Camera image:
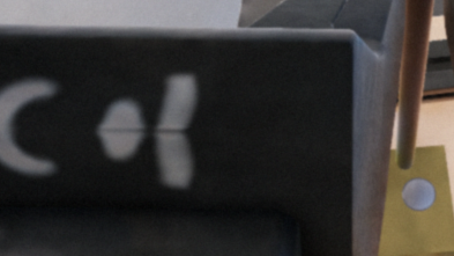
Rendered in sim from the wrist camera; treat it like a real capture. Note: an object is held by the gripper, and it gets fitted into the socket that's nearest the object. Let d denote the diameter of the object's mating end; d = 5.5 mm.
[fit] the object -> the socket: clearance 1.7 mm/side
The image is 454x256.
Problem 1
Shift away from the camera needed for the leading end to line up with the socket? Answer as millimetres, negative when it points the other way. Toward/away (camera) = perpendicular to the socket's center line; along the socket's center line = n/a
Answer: -2.9
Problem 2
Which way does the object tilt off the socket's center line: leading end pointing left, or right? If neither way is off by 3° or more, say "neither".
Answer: left
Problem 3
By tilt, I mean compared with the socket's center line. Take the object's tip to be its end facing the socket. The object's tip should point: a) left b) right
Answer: b
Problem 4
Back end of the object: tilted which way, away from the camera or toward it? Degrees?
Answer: Toward the camera, 2°
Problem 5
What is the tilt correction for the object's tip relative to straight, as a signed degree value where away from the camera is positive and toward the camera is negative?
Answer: -2°
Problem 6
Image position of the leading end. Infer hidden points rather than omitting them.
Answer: (404, 163)
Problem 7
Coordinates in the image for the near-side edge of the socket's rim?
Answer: (420, 209)
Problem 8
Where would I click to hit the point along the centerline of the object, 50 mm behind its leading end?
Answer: (413, 56)
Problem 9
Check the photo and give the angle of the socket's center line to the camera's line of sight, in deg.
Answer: 25°
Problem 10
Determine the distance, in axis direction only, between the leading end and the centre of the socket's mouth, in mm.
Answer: 12.6 mm
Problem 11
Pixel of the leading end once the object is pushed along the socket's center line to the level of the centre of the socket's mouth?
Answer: (405, 184)
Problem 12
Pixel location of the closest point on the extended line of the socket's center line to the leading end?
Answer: (417, 172)
